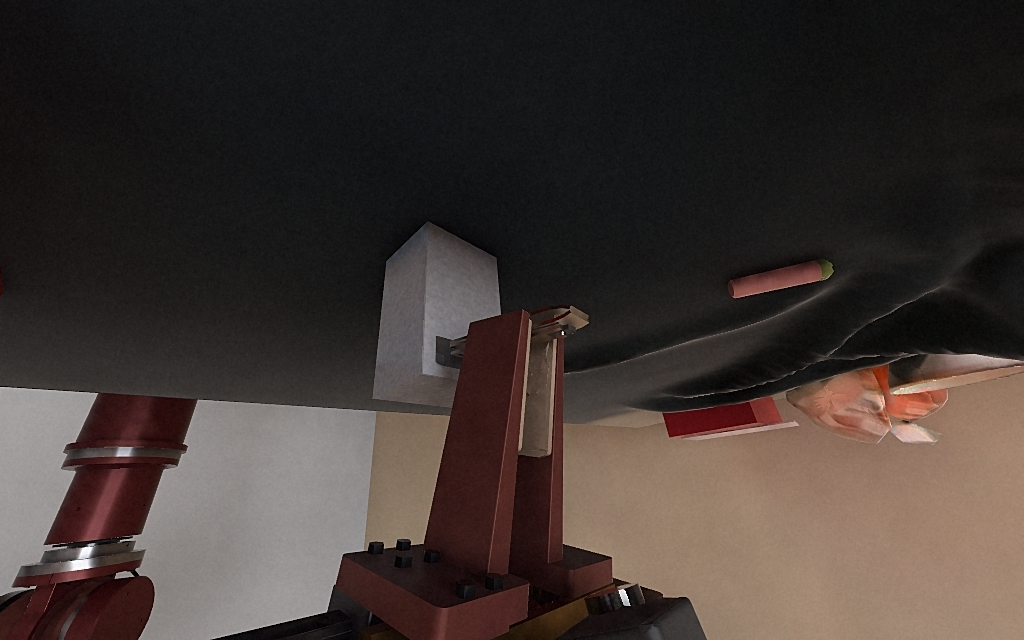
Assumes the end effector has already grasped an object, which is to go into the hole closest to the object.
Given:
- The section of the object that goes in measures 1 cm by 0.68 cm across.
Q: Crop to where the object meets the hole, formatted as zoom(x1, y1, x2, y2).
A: zoom(400, 310, 500, 410)
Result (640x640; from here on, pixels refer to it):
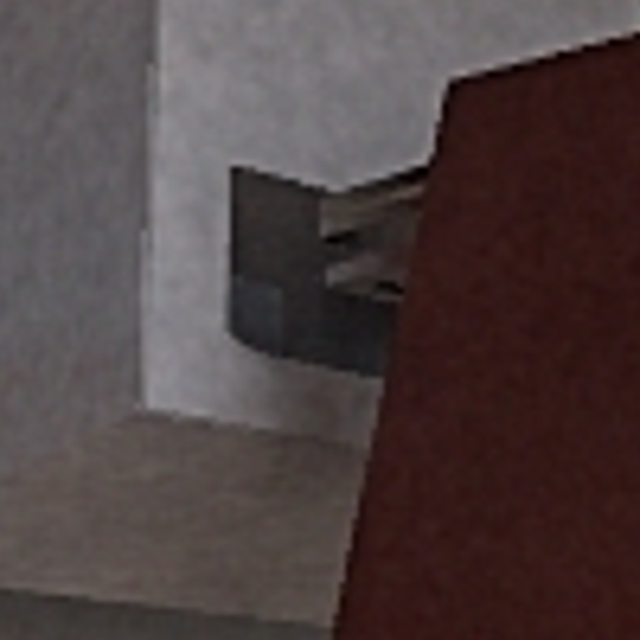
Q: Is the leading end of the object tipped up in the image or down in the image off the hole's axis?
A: up
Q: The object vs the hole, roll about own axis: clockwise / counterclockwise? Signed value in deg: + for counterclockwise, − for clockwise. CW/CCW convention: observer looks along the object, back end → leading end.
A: 2
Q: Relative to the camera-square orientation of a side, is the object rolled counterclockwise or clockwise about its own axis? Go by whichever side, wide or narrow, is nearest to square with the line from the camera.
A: clockwise
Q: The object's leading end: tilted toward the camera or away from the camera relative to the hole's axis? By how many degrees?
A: 0°
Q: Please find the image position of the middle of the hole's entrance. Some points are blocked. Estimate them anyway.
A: (329, 277)
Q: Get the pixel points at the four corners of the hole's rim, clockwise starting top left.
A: (229, 162), (422, 216), (426, 388), (225, 346)
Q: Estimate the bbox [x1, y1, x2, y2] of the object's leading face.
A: [313, 194, 431, 317]
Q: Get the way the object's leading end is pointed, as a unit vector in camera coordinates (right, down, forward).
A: [-0.77, 0.23, 0.59]
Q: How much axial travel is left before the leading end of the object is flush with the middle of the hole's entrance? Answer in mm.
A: 4.5 mm
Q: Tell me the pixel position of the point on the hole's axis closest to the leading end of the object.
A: (373, 255)
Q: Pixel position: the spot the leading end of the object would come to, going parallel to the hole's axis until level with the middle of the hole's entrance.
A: (330, 279)
